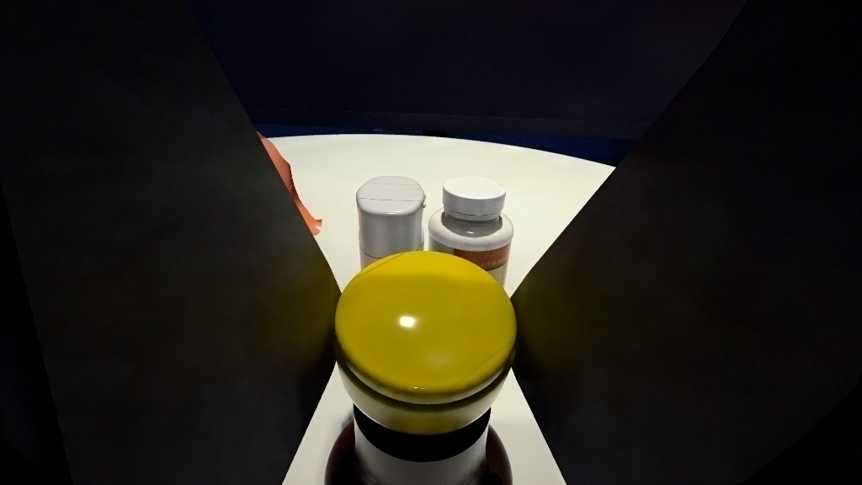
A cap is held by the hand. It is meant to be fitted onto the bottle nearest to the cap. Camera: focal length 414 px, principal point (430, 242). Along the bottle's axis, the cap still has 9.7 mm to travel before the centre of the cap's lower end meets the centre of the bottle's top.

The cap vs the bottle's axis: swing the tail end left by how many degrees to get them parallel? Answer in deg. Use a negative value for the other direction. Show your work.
Leading end at (423, 351)
10 mm back along its center line: (425, 325)
If it were straight, that would be at (424, 318)
The difference has a component of 1.1 px right
At about 4.46 px/mm, that's 1.1 / 4.46 = 0.2 mm
Its tail end leans asin(0.2 / 10) = 1° that way, so its leading end points left
So: 1
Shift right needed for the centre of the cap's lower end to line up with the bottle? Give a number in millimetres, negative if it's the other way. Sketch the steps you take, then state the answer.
Leading end at (423, 351), bottle at (422, 398)
Gap along the axis ≈ 9.7 mm
Pushed straight on, it lands at (422, 380)
Its miss has a component of 1.1 px left
Scale that way ≈ 4.11 px/mm
Offset = 1.1 / 4.11 = 0.3 mm
So: 0.3
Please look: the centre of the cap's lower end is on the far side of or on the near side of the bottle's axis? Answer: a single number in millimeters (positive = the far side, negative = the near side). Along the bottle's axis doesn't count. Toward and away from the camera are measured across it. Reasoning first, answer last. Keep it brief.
Leading end at (423, 351), bottle at (422, 398)
Gap along the axis ≈ 9.7 mm
Pushed straight on, it lands at (422, 380)
Its miss has a component of 17.2 px to the far side
Scale that way ≈ 3.23 px/mm
Offset = 17.2 / 3.23 = 5.3 mm
So: 5.3
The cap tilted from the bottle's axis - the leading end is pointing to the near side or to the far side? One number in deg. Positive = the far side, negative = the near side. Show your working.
If it were straight, the cap would be seen about 47° from end-on
It's seen about 34° from end-on
Its tail end leans 47 - 34 = 13° to the near side, so its leading end points to the far side
So: 13
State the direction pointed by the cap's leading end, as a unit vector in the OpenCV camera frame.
[-0.06, 0.75, 0.66]
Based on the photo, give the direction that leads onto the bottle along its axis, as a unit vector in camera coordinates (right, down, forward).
[-0.04, 0.88, 0.47]
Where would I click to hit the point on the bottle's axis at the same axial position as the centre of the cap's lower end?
(423, 368)
